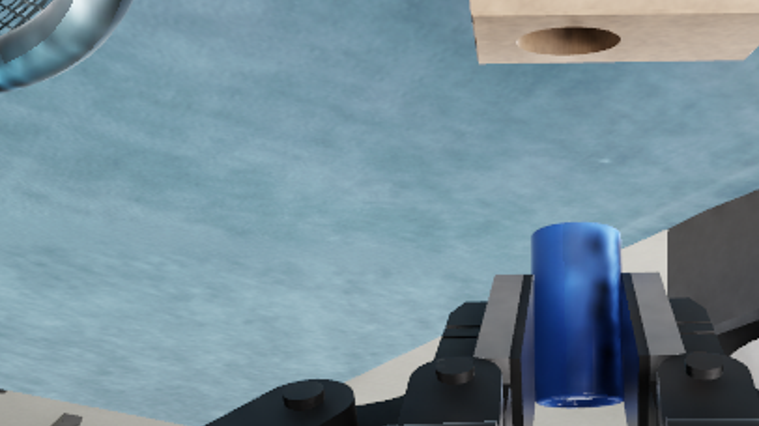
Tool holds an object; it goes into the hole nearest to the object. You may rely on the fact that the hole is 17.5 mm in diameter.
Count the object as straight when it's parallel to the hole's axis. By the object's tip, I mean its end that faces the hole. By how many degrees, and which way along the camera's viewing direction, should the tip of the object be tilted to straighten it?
15° toward the camera
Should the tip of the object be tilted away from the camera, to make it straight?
No
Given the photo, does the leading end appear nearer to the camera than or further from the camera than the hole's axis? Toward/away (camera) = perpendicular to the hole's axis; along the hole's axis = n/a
Further
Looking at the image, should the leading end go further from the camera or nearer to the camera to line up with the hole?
Nearer
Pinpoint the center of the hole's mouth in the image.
[568, 42]
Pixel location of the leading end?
[575, 235]
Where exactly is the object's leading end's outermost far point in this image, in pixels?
[575, 248]
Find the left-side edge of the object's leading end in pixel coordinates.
[530, 236]
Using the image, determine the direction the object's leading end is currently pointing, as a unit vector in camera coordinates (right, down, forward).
[-0.03, -0.97, 0.24]
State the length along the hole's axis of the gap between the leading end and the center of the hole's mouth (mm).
32
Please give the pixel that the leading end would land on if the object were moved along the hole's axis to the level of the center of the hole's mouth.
[569, 58]
